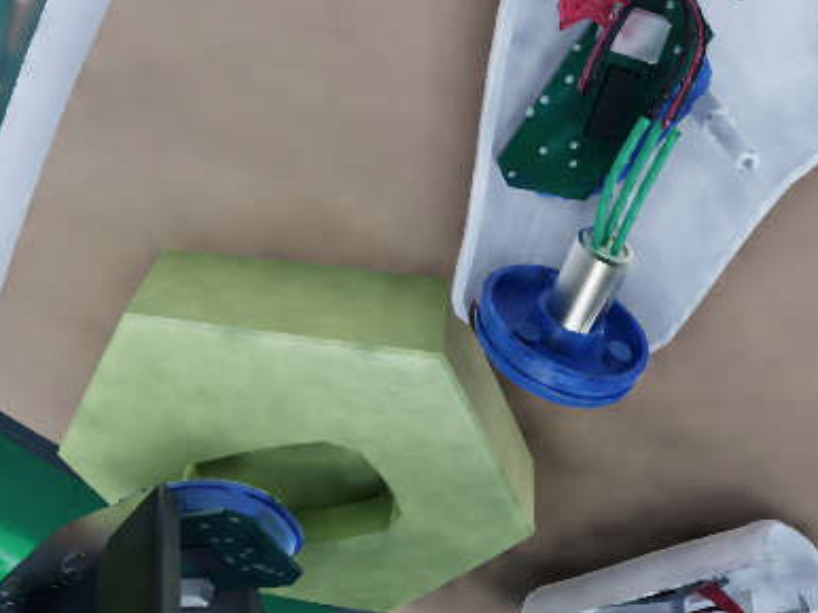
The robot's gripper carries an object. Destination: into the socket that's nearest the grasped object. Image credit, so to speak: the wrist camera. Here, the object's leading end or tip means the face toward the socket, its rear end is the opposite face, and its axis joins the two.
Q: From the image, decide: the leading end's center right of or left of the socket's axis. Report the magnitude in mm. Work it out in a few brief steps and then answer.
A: Leading end at [205, 519], socket at [282, 501]
Gap along the axis ≈ 4.8 mm
Pushed straight in, it lands at [211, 503]
Its miss has a component of 66.7 px left
Scale that way ≈ 4.37 px/mm
Offset = 66.7 / 4.37 = 15.3 mm
Final answer: left, 15.3 mm
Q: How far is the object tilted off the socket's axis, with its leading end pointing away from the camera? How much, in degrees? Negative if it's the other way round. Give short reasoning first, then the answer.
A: Leading end at [205, 519]
10 mm back along its center line: [192, 555]
If it were straight, that would be at [192, 555]
The difference has a component of 0.3 px closer to the camera
At about 1.99 px/mm, that's 0.3 / 1.99 = 0.2 mm
Its rear end leans asin(0.2 / 10) = 1° that way, so its leading end points farther from the camera
Final answer: +1
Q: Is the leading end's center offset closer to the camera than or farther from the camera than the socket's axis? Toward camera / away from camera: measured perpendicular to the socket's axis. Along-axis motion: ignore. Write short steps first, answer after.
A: Leading end at [205, 519], socket at [282, 501]
Gap along the axis ≈ 4.8 mm
Pushed straight in, it lands at [211, 503]
Its miss has a component of 23.0 px farther from the camera
Scale that way ≈ 2.32 px/mm
Offset = 23.0 / 2.32 = 9.9 mm
Final answer: farther
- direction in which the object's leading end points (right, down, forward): [0.25, -0.61, 0.75]
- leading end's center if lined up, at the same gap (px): [277, 518]
